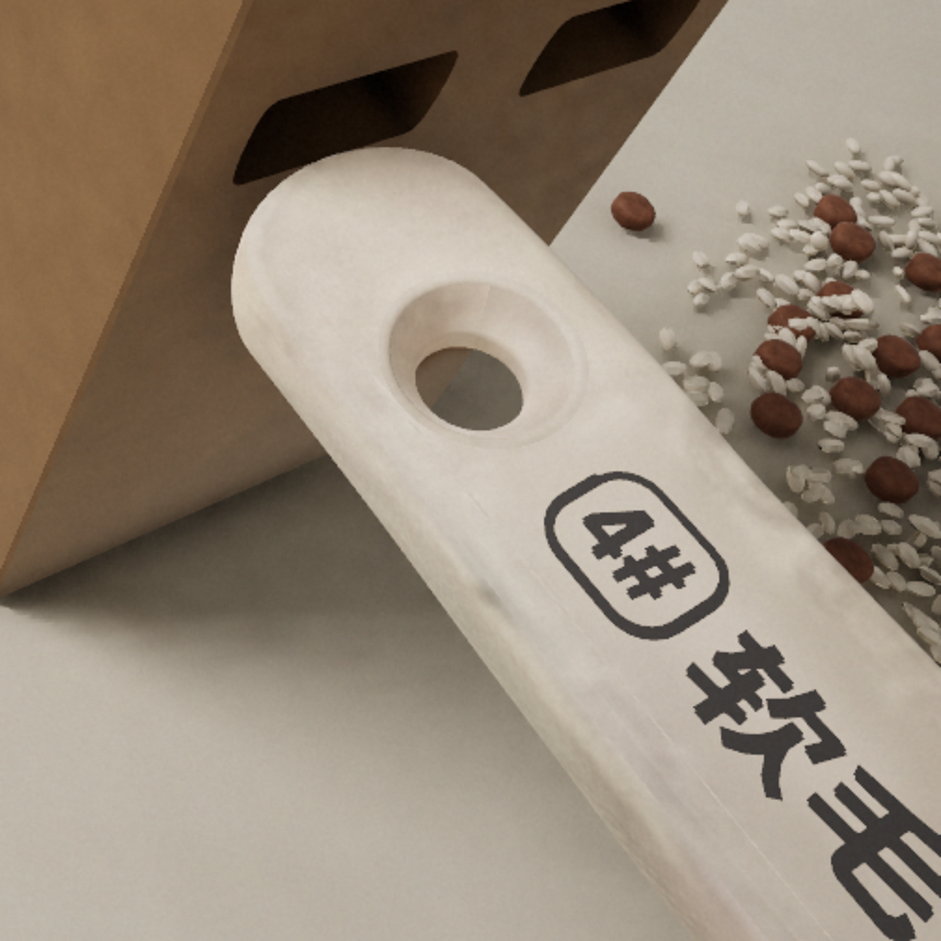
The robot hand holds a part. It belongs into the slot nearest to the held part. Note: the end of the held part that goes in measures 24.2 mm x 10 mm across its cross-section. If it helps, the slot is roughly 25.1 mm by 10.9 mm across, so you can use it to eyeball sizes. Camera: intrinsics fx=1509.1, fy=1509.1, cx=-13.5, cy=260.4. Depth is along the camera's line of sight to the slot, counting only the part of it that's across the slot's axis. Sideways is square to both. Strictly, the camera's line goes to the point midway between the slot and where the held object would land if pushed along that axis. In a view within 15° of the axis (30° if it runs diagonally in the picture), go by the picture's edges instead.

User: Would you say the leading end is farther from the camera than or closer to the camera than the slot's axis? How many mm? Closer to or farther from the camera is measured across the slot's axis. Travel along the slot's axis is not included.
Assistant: 6.4 mm closer
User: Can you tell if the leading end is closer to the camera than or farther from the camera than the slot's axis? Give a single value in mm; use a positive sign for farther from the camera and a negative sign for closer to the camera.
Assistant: -6.4
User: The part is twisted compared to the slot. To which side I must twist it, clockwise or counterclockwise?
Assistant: Clockwise
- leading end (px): [297, 189]
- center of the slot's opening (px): [347, 117]
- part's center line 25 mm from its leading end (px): [482, 404]
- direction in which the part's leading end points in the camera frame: [-0.49, -0.71, 0.51]
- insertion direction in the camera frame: [-0.50, -0.71, 0.49]
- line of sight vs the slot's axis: 65 degrees
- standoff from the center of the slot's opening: 5.2 mm
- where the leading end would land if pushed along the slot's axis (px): [263, 149]
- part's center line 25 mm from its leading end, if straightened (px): [484, 404]
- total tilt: 1 degree
